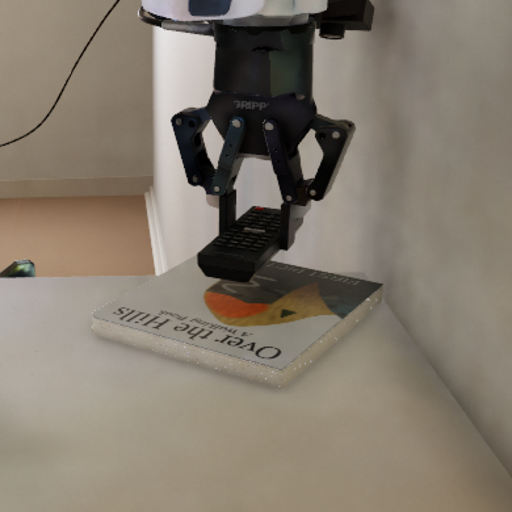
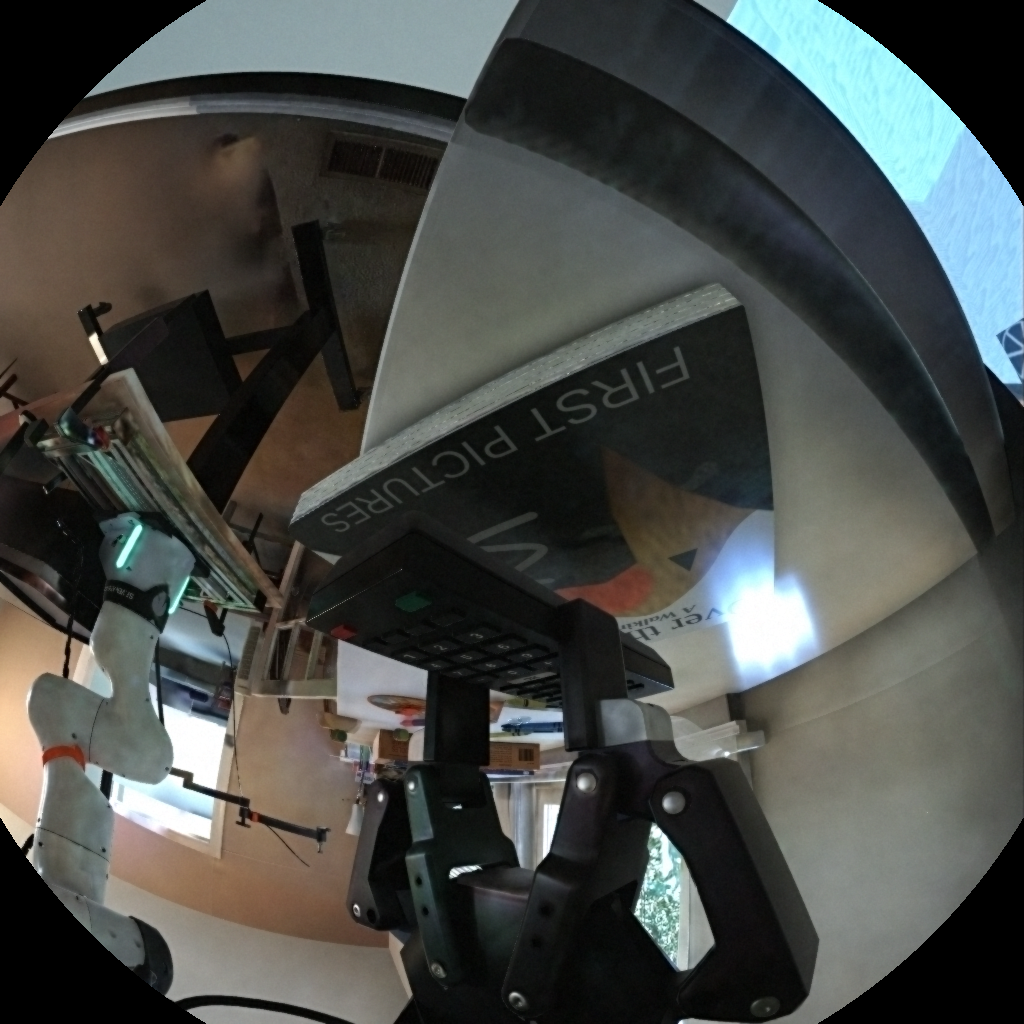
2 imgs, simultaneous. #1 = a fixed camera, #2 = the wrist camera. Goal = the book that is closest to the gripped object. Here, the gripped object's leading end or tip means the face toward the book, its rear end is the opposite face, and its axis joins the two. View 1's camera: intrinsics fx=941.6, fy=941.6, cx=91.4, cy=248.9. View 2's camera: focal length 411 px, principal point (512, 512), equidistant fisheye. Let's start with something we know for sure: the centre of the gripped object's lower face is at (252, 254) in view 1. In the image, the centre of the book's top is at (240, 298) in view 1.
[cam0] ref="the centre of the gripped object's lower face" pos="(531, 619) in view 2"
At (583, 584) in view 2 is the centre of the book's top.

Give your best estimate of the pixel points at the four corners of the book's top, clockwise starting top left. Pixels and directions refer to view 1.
(87, 314), (209, 247), (384, 283), (282, 369)
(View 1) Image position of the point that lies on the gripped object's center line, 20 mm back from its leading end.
(253, 230)
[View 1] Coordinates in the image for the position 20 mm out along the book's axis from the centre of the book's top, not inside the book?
(240, 274)
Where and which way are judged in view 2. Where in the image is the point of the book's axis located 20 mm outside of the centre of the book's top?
(587, 629)
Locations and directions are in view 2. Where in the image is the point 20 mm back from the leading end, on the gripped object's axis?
(533, 678)
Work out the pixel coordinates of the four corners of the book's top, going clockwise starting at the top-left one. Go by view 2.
(279, 529), (745, 302), (774, 606), (522, 670)
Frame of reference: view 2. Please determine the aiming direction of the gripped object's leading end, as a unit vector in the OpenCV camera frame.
[-0.01, -0.78, 0.63]
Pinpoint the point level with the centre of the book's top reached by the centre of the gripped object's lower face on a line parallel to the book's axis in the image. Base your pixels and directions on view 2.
(530, 552)
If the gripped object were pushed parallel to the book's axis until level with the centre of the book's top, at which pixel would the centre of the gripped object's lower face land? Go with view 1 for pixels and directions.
(251, 284)
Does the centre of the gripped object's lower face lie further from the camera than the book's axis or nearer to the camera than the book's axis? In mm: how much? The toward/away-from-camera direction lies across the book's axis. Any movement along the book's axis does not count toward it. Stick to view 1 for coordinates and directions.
Further, 31.4 mm
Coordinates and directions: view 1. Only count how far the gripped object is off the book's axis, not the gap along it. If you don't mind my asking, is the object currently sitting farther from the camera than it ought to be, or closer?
farther
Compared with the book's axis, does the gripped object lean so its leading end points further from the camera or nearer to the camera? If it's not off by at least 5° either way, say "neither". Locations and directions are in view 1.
neither
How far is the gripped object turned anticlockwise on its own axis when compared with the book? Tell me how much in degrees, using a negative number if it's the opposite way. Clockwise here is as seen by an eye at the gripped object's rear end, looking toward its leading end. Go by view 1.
9
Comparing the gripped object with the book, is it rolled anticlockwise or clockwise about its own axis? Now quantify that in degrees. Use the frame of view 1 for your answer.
Anticlockwise, 9°
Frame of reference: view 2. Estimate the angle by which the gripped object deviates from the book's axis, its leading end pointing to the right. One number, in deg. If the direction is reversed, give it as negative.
-1
